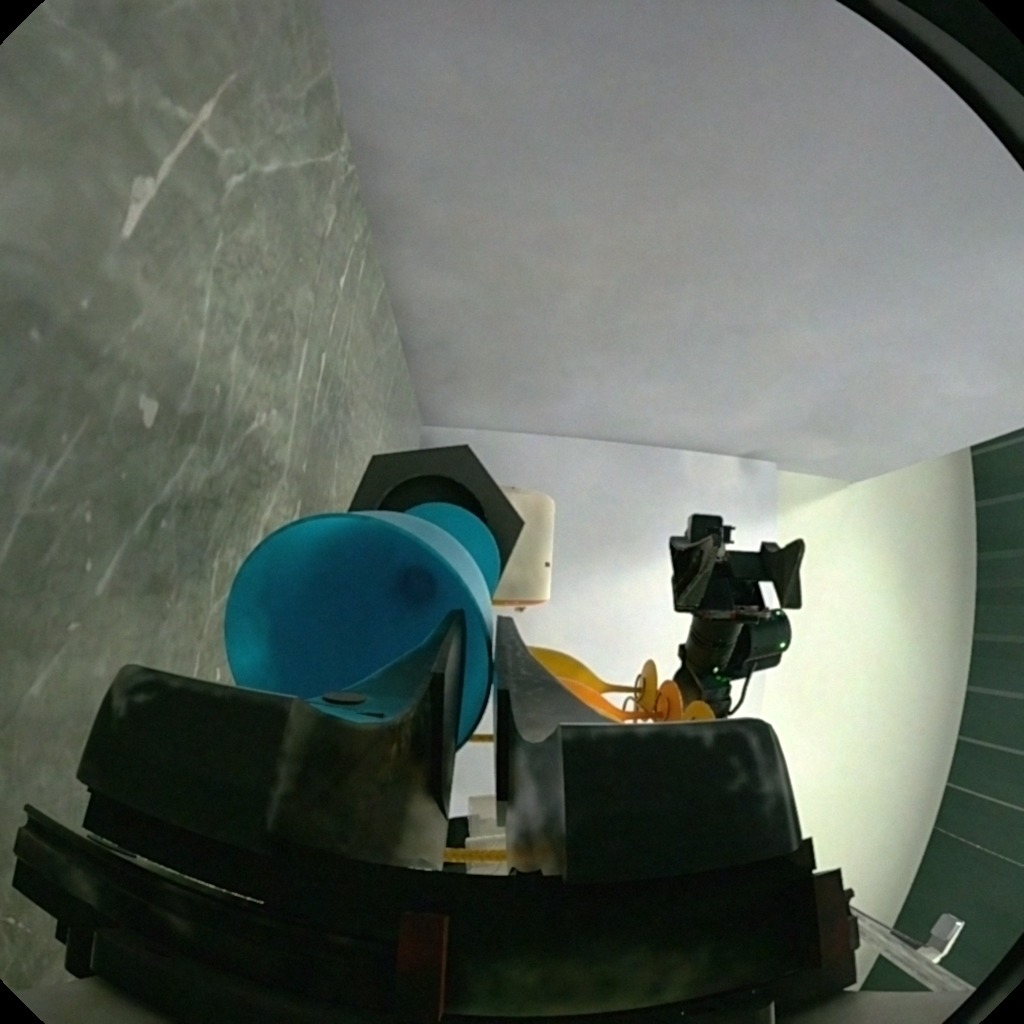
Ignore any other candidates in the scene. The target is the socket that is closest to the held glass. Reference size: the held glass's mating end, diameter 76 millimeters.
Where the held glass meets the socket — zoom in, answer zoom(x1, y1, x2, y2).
zoom(260, 310, 590, 640)
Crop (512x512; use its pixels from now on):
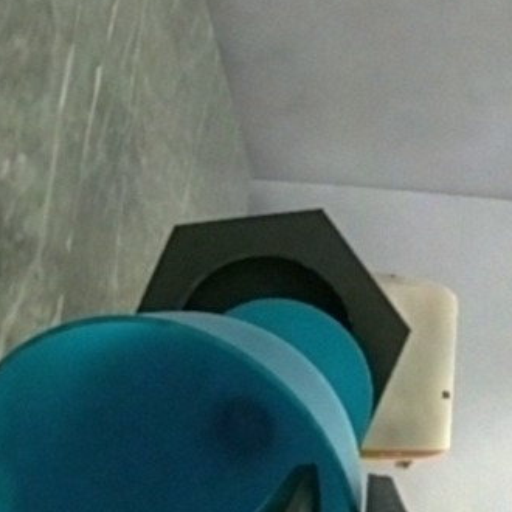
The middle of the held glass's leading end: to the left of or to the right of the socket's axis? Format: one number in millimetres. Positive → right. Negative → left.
+7.6
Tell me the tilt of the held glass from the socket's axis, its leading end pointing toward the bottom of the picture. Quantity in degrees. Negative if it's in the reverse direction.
-6
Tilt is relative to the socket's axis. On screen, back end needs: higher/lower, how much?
Higher, 6°
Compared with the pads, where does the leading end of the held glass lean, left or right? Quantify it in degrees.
Right, 2°
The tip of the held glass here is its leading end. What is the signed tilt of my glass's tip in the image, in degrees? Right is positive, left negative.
5°
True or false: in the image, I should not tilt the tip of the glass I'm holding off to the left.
False
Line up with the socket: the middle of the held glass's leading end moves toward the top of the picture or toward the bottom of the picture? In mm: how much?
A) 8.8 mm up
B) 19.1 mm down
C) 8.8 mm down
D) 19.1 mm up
D
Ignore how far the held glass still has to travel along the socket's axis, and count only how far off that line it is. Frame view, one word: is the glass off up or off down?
down
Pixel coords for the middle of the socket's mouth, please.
[259, 346]
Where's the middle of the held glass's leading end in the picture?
[276, 395]
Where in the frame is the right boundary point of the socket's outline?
[354, 346]
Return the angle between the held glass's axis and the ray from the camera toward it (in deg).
13°
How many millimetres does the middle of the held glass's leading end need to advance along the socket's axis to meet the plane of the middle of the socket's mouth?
Unclear from nearly end-on: probably 0 to 20 mm. A side view would help.
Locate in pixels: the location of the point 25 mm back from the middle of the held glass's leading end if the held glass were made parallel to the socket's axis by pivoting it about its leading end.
[270, 399]
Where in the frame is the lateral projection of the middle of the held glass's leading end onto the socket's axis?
[257, 346]
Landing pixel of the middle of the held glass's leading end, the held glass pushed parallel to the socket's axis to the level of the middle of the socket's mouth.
[278, 393]
